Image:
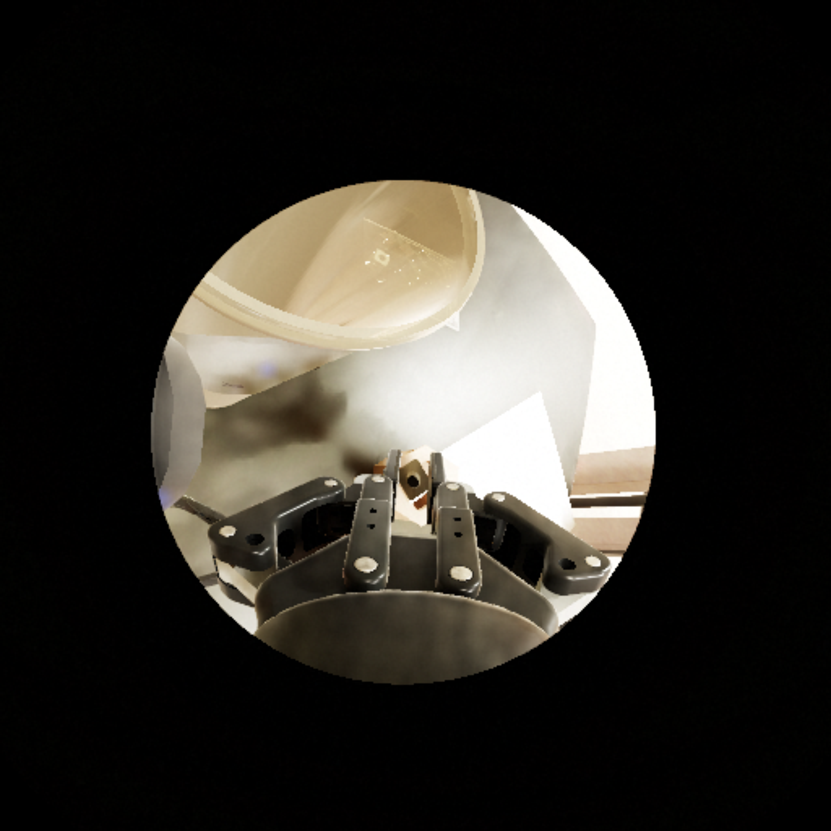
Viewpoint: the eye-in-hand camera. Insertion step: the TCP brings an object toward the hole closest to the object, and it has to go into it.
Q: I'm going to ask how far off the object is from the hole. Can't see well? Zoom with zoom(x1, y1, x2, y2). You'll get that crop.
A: zoom(320, 380, 490, 550)
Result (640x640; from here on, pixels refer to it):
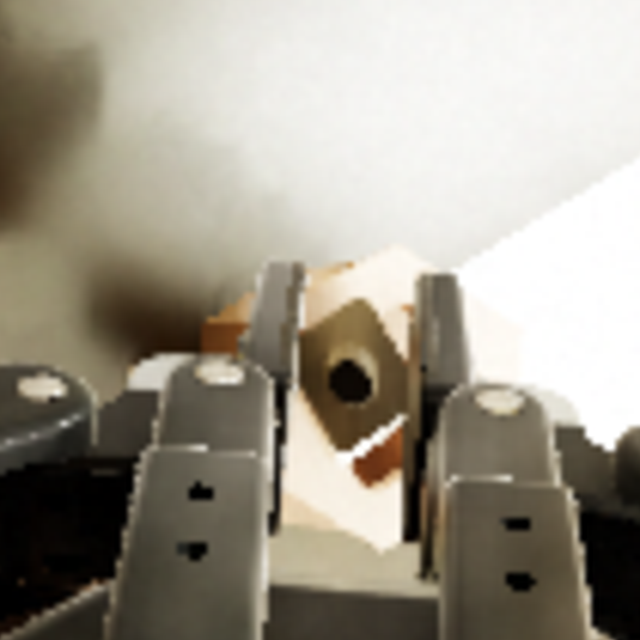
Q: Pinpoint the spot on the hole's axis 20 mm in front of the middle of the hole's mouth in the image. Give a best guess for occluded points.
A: (408, 399)
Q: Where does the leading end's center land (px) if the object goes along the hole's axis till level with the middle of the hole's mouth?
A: (343, 392)
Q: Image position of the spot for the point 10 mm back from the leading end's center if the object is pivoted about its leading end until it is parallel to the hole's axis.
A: (355, 393)
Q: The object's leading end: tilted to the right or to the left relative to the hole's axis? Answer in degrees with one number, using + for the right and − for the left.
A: 3.8
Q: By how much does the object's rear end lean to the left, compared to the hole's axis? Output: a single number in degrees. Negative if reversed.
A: 3.8
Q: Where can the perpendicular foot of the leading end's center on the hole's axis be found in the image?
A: (394, 398)
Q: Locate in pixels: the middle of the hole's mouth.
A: (389, 397)
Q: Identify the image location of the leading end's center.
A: (347, 392)
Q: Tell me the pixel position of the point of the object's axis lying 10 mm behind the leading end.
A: (350, 381)
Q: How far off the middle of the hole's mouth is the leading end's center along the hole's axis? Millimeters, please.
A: Unclear when looking along the axis: roughly 0 to 21 mm. A side view would help.
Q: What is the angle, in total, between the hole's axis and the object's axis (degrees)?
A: 10.0
